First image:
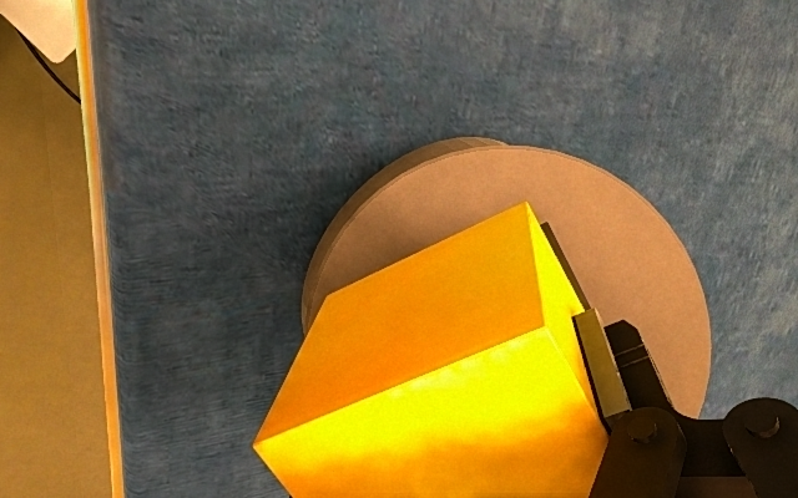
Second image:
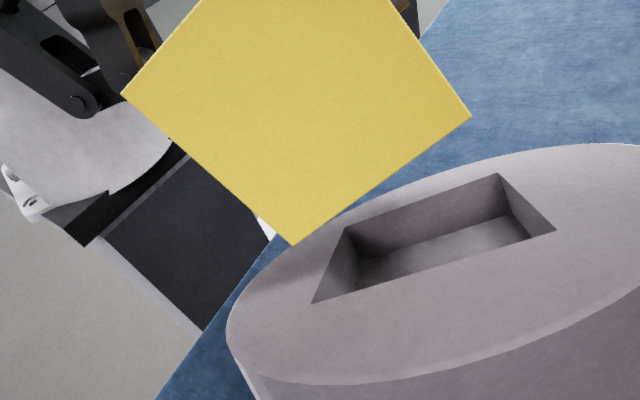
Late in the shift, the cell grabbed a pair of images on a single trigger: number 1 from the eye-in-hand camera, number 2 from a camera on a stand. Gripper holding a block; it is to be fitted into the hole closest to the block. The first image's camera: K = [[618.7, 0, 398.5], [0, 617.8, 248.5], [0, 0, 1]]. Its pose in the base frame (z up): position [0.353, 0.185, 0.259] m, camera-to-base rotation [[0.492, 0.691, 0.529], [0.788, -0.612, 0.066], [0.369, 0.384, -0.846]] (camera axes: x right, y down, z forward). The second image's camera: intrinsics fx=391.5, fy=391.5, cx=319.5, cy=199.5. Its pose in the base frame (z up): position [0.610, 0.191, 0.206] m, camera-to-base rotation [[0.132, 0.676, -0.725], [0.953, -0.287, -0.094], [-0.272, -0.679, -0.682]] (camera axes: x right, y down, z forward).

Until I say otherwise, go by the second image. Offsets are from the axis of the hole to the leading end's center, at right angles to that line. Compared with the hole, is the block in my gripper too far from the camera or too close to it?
It's too far from the camera.
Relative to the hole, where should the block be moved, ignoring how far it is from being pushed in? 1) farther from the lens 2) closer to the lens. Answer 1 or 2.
2
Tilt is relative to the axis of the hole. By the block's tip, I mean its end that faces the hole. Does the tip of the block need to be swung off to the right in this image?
No.
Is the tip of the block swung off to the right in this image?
Yes.
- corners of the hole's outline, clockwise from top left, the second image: [345, 226], [497, 172], [557, 230], [309, 304]
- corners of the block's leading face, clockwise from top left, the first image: [326, 295], [526, 199], [623, 383], [432, 451]
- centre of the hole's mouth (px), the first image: [504, 348]
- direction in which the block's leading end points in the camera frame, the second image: [0.66, 0.65, 0.37]
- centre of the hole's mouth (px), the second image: [418, 228]
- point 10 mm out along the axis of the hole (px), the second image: [408, 203]
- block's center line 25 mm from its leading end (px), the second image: [322, 96]
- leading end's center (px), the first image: [474, 339]
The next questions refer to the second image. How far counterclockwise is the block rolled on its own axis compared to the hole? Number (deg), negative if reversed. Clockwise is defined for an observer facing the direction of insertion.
1
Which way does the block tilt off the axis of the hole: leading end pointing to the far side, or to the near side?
far side
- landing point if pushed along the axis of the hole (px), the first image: [467, 324]
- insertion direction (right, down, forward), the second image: [0.41, 0.90, 0.17]
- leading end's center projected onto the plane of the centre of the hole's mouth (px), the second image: [397, 222]
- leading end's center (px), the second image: [365, 145]
